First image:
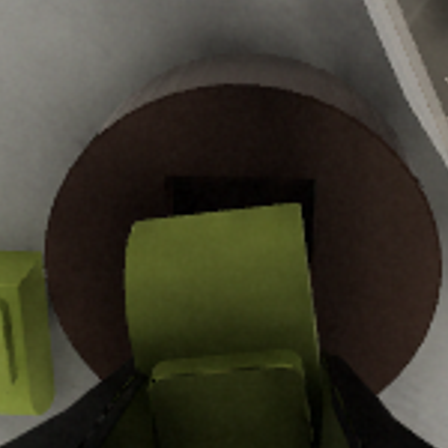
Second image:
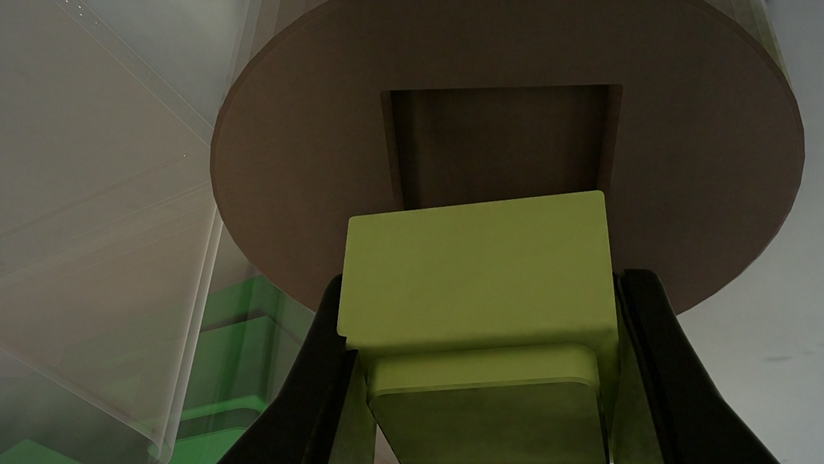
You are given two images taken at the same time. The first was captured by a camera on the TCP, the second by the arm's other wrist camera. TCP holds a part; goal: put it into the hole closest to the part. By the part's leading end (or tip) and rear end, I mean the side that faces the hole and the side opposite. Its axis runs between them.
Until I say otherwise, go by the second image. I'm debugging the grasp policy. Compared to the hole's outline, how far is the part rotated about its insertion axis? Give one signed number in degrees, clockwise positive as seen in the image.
-8.8°

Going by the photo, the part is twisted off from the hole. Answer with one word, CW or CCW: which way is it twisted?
CCW

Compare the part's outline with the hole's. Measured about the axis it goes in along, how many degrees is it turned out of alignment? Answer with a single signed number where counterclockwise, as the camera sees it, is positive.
+8.8 degrees

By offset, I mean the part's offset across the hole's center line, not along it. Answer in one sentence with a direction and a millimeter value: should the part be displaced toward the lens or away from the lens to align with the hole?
It should be displaced 0.7 mm toward the lens.

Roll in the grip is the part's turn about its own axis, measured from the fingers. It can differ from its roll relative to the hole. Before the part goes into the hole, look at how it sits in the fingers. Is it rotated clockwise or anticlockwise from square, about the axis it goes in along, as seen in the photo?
It's rotated anticlockwise from square.

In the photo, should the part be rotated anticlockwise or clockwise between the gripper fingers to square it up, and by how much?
It should be rotated 8.0° clockwise between the fingers.

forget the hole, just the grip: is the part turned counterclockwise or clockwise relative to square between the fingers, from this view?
counterclockwise
